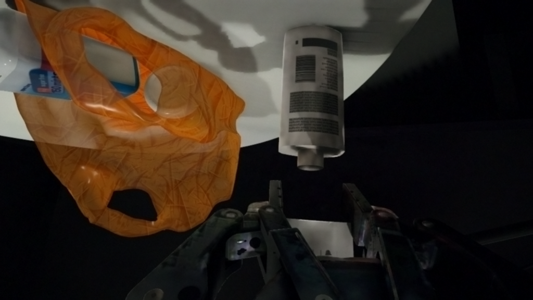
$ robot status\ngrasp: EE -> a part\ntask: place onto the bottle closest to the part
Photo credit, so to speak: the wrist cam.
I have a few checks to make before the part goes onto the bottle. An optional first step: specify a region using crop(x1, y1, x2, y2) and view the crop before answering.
crop(240, 130, 370, 260)
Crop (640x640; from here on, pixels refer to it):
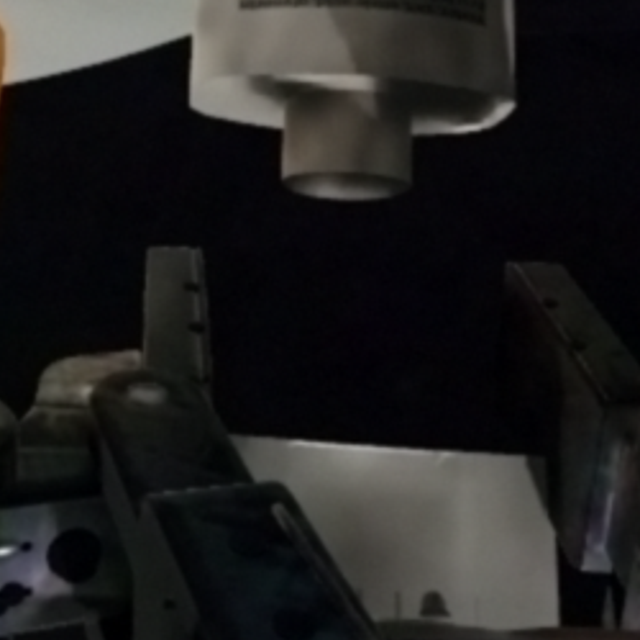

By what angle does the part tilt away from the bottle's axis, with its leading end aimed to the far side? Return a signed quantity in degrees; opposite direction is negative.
0

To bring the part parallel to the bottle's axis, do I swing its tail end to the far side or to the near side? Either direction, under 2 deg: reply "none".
none

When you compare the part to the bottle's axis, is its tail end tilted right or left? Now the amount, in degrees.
0 deg

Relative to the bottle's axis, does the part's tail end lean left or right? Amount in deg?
0 deg

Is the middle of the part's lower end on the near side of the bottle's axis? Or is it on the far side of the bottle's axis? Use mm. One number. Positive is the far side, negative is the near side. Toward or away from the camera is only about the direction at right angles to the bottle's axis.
-9.4

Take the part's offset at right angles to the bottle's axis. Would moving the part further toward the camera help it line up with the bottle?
No

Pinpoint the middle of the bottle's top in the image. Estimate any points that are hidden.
(346, 186)

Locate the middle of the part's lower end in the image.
(358, 443)

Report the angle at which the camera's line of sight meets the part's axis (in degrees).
90 deg

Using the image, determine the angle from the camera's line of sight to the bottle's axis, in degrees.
78 deg

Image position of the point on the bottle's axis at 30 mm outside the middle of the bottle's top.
(342, 405)

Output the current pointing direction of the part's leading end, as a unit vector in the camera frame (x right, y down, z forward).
[0.07, -0.96, 0.27]

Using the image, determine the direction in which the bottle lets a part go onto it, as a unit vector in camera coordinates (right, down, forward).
[0.06, -0.96, 0.27]

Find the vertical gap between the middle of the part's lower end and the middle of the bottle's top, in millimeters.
34.9 mm

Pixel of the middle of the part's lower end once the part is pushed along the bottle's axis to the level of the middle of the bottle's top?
(362, 171)
